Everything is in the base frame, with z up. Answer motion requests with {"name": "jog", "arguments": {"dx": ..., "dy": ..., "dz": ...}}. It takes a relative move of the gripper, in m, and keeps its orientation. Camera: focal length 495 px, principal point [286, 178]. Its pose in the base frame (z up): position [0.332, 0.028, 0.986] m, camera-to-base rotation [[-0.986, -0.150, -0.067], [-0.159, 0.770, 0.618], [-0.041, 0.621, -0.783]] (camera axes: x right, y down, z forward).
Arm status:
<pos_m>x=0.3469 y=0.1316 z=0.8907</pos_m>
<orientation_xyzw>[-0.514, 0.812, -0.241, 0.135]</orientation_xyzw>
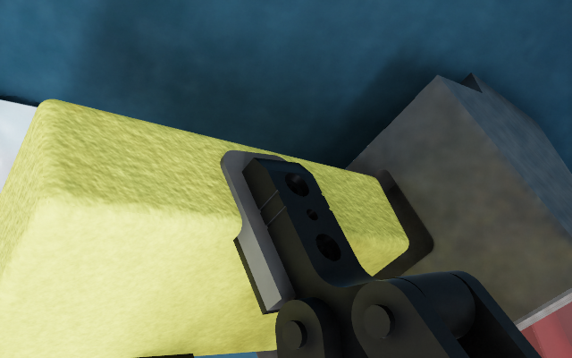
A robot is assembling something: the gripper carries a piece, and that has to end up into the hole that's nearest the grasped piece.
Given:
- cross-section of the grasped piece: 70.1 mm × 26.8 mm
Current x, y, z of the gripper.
x=0.3469 y=0.1316 z=0.8907
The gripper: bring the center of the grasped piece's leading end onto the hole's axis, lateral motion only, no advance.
{"name": "jog", "arguments": {"dx": -0.0005, "dy": -0.0003, "dz": 0.0006}}
